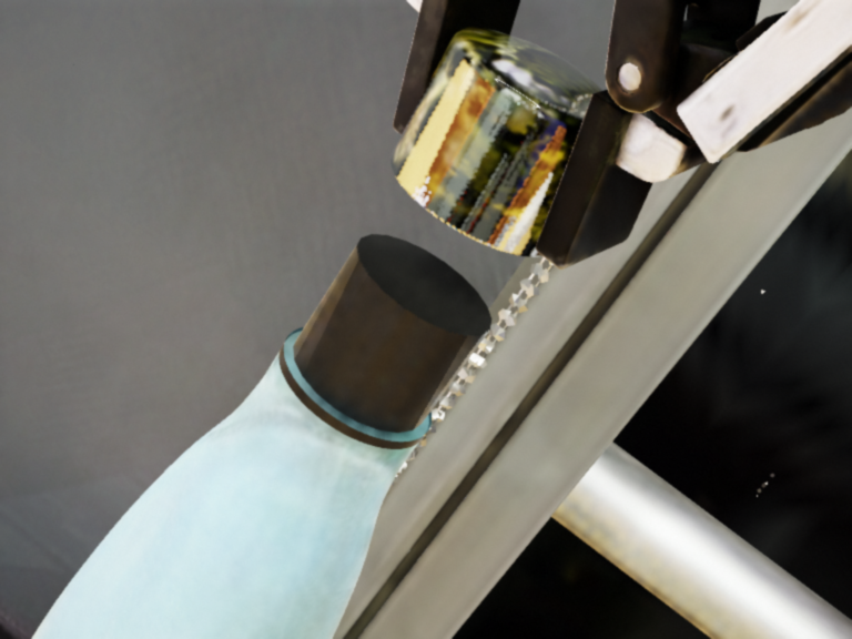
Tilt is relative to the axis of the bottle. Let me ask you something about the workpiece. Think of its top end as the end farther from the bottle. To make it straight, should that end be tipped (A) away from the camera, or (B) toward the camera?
A
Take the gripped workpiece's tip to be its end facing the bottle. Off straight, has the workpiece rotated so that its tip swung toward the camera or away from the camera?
Away from the camera
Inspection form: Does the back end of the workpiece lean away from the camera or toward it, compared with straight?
The back end leans 2.5° toward the camera.
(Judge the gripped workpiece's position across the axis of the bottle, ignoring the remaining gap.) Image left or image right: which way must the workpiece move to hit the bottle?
Image right
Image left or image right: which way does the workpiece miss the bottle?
Image left
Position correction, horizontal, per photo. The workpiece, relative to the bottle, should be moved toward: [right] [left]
Right
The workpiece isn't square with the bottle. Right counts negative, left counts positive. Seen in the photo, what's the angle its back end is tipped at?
3.0°
